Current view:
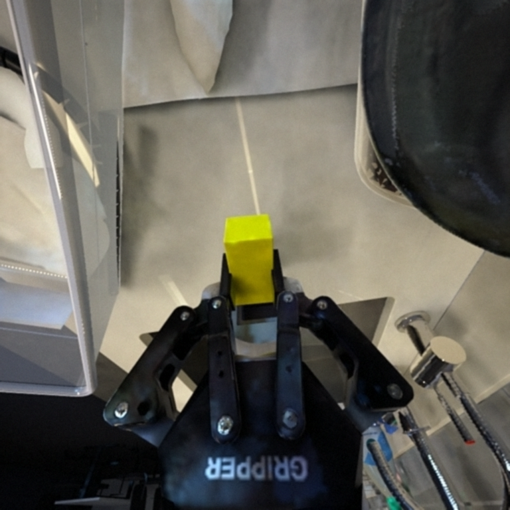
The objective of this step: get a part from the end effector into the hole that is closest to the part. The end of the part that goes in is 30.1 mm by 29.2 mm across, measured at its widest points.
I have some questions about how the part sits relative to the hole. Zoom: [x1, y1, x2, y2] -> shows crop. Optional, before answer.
[160, 190, 310, 340]
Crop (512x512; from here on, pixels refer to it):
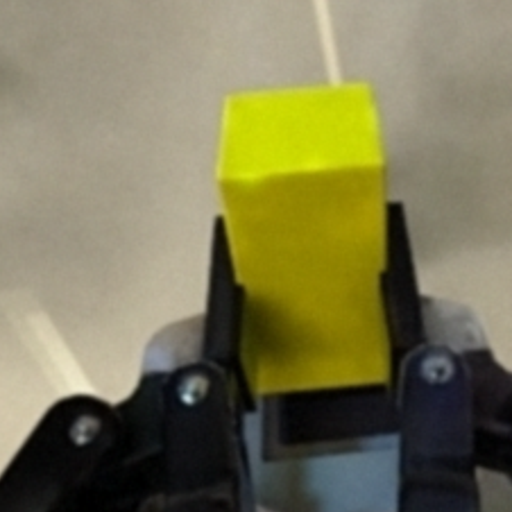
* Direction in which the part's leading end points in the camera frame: [0.07, 0.77, 0.64]
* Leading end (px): (319, 340)
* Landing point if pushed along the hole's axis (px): (322, 368)
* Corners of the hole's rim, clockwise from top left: (275, 345), (394, 333), (414, 432), (278, 446)
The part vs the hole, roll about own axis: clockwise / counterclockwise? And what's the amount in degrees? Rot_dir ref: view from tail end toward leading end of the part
Clockwise, 1°
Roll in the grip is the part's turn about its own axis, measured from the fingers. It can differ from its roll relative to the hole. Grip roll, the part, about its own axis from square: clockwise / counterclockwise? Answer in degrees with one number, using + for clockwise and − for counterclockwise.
-1
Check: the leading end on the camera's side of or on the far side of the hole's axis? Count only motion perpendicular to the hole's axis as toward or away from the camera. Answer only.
Far side
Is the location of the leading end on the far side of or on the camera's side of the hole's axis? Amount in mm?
Far side, 5.9 mm
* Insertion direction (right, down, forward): [0.07, 0.77, 0.64]
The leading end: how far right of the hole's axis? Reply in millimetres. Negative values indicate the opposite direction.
-3.9
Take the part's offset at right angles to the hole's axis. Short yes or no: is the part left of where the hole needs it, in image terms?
Yes
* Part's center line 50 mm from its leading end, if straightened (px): (302, 171)
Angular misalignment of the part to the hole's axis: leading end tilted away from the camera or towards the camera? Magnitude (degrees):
0°
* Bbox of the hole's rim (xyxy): [275, 333, 414, 446]
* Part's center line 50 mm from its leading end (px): (301, 171)
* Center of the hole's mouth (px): (340, 386)
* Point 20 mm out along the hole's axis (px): (335, 330)
